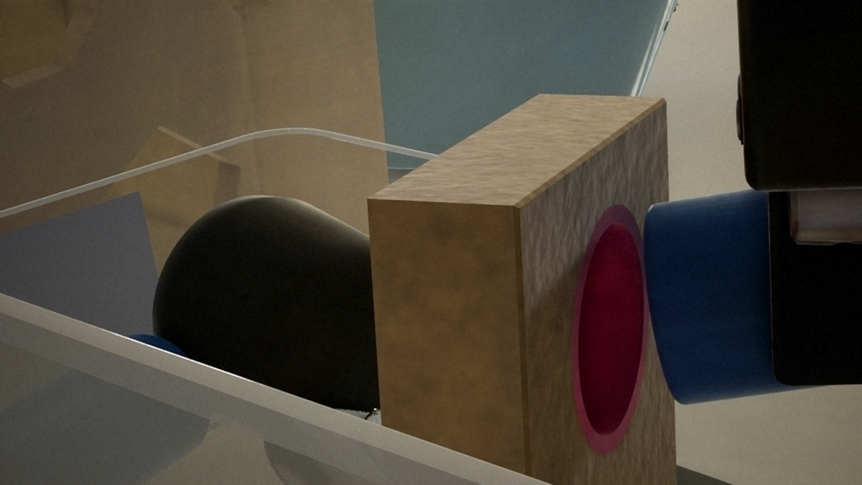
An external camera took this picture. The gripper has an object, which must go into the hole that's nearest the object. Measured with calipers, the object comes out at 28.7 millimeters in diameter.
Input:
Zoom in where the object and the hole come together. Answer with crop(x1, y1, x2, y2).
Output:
crop(360, 35, 810, 485)
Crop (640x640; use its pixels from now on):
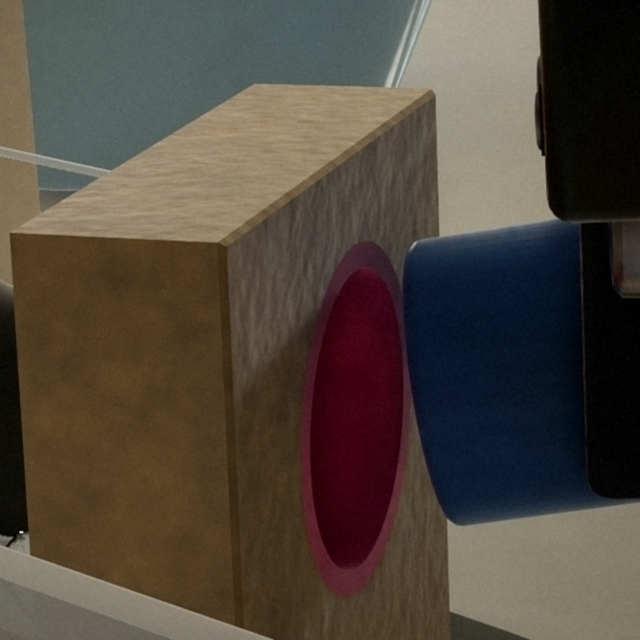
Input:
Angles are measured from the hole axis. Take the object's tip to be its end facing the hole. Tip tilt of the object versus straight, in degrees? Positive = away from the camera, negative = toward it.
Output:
-7°
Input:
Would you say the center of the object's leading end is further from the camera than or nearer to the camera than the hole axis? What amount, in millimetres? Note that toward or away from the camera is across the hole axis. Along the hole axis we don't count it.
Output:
further, 4.1 mm
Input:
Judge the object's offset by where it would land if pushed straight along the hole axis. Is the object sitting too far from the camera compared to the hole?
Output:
Yes
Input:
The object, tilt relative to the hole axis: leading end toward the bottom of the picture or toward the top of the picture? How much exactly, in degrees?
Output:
down, 12°
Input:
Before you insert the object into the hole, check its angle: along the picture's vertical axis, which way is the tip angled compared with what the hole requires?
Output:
Down
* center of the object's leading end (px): (430, 384)
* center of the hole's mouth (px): (358, 418)
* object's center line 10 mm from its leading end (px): (530, 369)
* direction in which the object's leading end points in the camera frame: [-0.96, 0.15, 0.25]
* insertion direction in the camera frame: [-0.92, -0.05, 0.38]
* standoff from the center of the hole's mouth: 5.9 mm
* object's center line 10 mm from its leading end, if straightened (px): (528, 390)
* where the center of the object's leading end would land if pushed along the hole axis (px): (373, 380)
